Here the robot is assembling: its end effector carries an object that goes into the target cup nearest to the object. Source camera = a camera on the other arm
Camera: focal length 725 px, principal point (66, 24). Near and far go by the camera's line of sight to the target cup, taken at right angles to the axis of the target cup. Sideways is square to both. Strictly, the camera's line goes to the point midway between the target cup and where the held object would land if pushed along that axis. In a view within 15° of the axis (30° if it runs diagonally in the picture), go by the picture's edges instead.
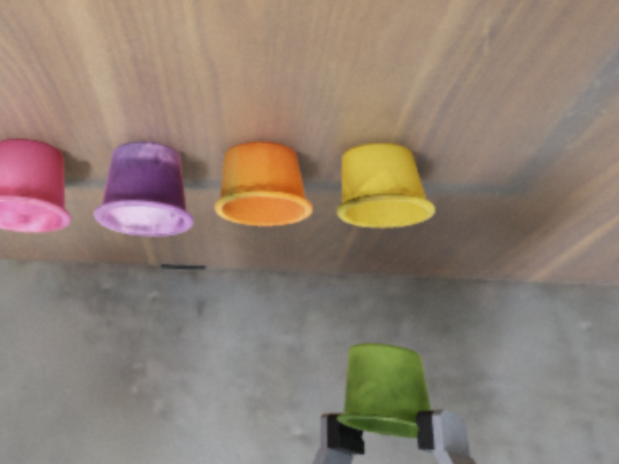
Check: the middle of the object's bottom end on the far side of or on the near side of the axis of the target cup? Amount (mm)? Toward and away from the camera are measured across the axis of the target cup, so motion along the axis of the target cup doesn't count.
Hard to tell from this view: somewhere between 16.0 mm to the near side and 3.0 mm to the near side. A closer look or another angle would help.
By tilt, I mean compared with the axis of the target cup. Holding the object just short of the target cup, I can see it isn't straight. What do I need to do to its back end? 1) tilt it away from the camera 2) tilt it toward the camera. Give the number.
1
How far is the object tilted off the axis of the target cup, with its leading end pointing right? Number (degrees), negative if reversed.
4
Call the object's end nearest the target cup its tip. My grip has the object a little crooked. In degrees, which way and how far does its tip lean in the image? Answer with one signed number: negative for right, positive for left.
-4°
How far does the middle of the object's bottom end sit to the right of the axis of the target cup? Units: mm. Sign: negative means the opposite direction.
-11.1
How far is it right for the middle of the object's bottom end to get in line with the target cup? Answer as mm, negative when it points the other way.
11.1
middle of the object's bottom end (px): (384, 351)
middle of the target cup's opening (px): (385, 214)
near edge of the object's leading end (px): (382, 343)
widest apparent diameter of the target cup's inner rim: 82 px
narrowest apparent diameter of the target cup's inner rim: 26 px
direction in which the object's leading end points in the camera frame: [0.18, -0.81, 0.56]
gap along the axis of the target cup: 80.5 mm
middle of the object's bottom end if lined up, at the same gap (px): (406, 355)
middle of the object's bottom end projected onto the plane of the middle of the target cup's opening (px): (364, 209)
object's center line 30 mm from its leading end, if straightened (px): (392, 413)
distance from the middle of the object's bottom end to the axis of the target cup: 14.8 mm
